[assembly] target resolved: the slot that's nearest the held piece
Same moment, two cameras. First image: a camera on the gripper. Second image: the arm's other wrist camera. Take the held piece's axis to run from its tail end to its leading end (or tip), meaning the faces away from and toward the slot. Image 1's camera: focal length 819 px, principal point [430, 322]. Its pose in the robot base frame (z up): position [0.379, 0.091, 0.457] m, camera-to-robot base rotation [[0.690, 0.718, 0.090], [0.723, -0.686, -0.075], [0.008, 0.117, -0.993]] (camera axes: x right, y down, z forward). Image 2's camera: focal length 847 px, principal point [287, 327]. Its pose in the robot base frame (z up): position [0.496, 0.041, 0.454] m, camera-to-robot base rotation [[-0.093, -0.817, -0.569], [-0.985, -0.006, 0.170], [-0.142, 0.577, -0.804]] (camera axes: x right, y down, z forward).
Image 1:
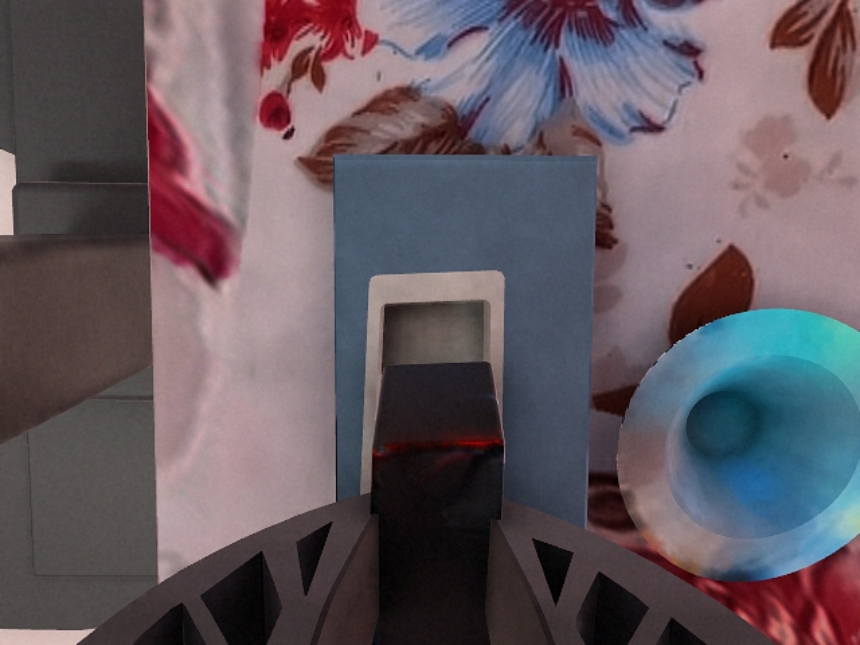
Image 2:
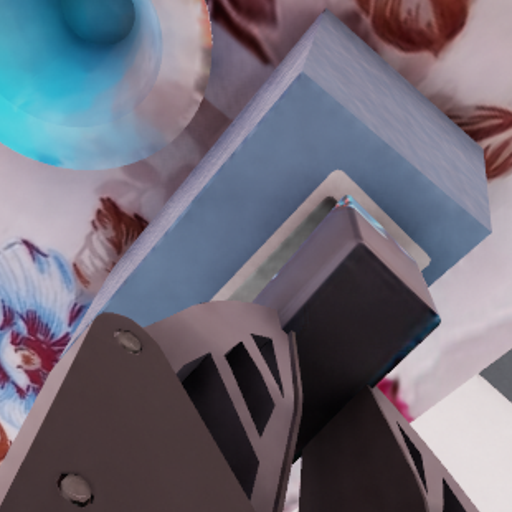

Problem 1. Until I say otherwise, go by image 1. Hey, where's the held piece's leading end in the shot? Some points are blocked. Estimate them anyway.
[431, 480]

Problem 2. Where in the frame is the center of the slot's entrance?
[429, 430]

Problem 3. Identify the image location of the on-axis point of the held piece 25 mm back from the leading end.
[430, 580]

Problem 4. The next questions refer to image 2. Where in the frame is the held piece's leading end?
[307, 311]

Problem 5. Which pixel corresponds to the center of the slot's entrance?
[294, 303]

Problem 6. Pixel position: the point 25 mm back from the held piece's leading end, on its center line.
[313, 376]

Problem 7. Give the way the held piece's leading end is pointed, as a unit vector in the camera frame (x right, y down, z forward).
[-0.02, -0.42, 0.91]

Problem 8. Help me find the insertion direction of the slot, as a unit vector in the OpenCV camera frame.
[0.14, -0.58, 0.80]

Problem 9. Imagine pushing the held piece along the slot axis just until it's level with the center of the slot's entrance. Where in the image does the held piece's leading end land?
[312, 284]

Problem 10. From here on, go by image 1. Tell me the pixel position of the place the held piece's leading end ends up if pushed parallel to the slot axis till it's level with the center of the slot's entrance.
[430, 464]

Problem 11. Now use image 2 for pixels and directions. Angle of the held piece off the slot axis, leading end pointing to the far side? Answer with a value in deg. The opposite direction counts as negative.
12

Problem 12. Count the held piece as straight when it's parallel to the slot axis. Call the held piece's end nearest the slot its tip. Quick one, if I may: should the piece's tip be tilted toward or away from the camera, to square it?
Toward

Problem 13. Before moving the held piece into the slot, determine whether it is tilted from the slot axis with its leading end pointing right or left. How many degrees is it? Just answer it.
Left, 7°

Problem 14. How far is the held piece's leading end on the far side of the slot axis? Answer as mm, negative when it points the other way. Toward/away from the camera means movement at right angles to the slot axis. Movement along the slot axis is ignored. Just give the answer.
-5.5

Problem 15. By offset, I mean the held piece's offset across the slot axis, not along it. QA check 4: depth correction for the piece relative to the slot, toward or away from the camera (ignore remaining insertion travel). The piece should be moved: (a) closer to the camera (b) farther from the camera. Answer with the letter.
b

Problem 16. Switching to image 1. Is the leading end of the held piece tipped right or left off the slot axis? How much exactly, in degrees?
Right, 1°

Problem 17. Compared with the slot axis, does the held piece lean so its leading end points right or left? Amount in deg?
Right, 1°

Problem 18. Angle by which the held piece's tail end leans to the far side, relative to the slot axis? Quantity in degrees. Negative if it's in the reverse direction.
14

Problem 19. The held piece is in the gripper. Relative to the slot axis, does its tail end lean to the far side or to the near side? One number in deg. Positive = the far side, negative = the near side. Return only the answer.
14
